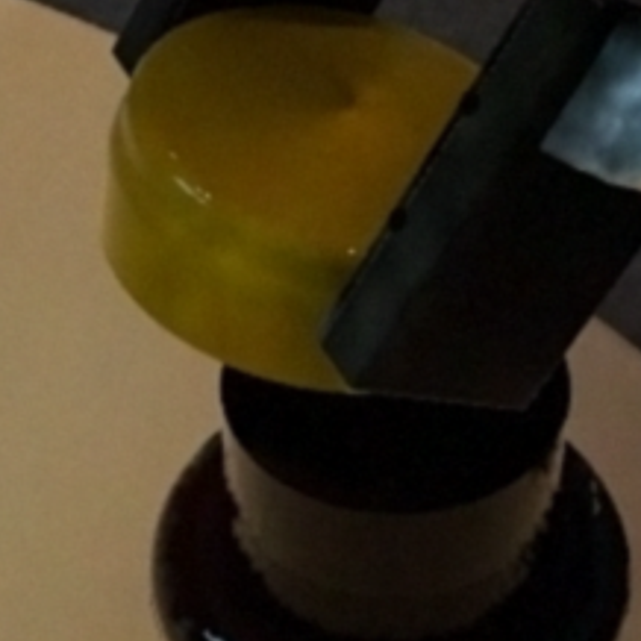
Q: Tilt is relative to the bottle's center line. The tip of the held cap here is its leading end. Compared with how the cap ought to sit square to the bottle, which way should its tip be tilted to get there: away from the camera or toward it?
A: Away from the camera
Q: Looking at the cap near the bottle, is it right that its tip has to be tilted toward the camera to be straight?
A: No
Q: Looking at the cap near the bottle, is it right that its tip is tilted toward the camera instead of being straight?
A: Yes
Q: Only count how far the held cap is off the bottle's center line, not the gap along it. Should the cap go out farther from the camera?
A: No
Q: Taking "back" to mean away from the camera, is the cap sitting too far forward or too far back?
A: too far back
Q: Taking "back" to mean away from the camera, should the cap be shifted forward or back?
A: forward
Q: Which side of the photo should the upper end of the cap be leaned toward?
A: The left.
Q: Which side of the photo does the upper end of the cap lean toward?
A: The right.
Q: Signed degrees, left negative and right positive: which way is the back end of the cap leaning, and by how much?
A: +14°
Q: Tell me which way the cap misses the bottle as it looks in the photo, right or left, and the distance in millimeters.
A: Left, 8.2 millimeters
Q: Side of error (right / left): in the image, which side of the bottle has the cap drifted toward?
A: Left
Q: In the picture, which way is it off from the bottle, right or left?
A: left
